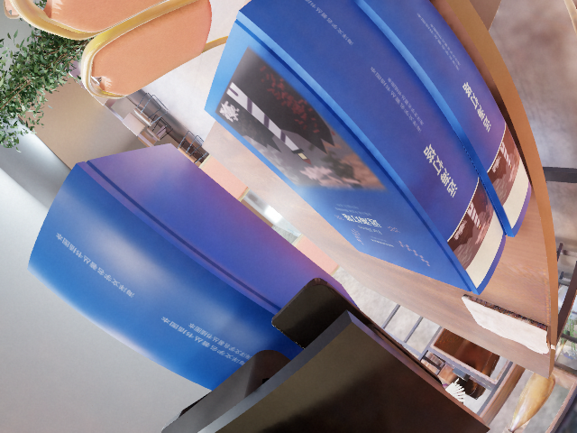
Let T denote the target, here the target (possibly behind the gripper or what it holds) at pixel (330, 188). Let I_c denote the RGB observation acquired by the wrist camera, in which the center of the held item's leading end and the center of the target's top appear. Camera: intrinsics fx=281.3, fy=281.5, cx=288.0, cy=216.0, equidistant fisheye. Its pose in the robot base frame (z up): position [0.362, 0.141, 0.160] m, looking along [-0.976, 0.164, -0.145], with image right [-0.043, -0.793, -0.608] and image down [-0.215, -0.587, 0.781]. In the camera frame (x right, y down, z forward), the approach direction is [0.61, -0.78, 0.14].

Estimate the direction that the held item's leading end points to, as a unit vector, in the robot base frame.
[0.21, -0.11, -0.97]
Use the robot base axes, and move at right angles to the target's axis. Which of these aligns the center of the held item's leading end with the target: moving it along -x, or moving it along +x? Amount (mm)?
-x, 6.7 mm
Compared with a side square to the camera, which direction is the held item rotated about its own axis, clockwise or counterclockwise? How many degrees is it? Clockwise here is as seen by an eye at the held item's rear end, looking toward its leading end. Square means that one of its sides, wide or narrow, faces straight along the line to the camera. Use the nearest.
Clockwise, 25 deg
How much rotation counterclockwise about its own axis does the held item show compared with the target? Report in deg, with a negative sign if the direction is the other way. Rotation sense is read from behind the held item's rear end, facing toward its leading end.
0
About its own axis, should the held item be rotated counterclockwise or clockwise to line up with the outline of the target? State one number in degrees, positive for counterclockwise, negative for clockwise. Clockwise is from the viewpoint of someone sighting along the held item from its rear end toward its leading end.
0
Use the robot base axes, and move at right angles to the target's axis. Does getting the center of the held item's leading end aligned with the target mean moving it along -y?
No
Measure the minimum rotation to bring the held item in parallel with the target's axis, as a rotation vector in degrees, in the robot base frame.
[7, 12, 0]
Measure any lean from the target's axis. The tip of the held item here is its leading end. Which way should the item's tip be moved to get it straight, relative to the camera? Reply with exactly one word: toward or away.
away
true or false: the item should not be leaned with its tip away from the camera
false
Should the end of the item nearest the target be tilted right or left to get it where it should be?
left
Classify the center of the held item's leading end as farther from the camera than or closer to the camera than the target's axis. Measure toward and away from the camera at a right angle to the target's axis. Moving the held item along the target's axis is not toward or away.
Closer
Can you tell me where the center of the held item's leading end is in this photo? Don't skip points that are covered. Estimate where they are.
(280, 259)
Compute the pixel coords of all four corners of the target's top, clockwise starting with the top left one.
(237, 9), (480, 295), (358, 251), (203, 109)
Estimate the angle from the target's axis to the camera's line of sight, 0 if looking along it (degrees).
72 deg
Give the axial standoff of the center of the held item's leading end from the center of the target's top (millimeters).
58.9 mm
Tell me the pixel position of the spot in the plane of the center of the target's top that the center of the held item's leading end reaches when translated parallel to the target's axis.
(334, 187)
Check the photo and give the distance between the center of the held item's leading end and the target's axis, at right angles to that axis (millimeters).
7.2 mm
